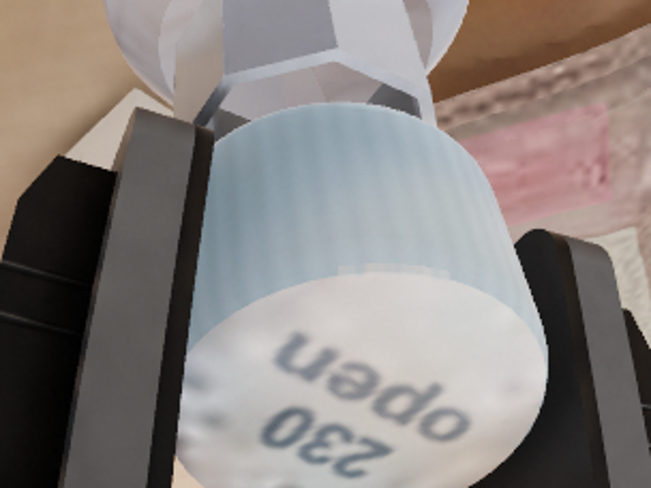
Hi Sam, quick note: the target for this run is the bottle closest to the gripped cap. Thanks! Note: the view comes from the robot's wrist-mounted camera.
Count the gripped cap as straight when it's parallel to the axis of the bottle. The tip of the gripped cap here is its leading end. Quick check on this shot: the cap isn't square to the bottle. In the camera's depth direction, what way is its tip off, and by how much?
Away from the camera, 11°
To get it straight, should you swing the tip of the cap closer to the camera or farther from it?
closer
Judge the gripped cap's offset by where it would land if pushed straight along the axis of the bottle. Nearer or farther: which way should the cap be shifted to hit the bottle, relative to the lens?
Nearer
